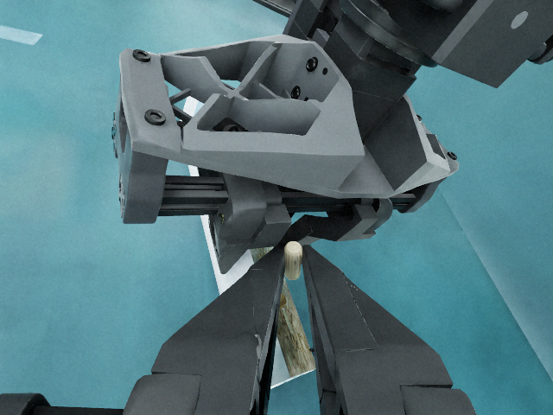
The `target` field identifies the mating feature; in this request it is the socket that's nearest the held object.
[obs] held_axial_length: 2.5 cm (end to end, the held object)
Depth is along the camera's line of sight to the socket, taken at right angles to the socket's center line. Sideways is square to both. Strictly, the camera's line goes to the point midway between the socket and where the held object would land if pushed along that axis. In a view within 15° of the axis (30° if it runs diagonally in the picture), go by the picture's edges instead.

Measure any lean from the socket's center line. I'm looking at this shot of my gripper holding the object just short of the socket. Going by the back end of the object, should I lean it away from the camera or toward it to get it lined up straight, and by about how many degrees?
Away from the camera, 18°
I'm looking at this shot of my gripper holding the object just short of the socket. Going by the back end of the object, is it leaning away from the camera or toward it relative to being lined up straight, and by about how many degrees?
Toward the camera, 18°
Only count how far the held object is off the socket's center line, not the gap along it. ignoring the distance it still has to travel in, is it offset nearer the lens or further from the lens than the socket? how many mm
further from the lens, 5.7 mm
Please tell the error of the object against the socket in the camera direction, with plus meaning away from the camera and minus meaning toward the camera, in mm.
+5.7 mm
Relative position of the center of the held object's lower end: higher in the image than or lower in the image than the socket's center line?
higher
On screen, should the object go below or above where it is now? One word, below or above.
below
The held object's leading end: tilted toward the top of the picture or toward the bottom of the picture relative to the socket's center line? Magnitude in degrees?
20 degrees down
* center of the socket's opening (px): [279, 299]
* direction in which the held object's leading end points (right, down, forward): [0.02, 0.66, 0.75]
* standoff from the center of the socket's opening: 13.8 mm
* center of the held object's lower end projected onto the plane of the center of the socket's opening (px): [279, 286]
